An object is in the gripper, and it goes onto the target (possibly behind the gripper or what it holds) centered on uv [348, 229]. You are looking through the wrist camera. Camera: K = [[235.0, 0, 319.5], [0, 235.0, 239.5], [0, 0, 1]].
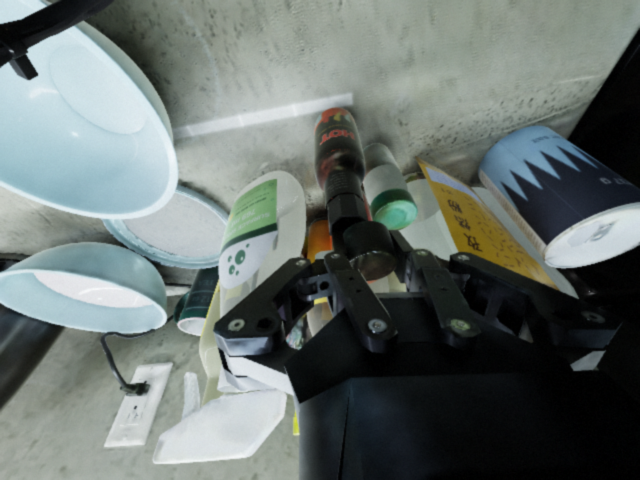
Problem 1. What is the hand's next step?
Move the object 10.0 mm to the left and 7.4 mm nearer to the camera. Then push it straight on.
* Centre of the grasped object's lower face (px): [364, 238]
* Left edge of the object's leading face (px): [340, 242]
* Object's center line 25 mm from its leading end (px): [371, 267]
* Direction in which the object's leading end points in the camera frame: [-0.03, -0.75, 0.67]
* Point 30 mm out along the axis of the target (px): [354, 264]
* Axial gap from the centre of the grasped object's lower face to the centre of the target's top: 4.5 mm
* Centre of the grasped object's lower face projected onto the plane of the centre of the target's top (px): [363, 233]
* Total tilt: 1 degree
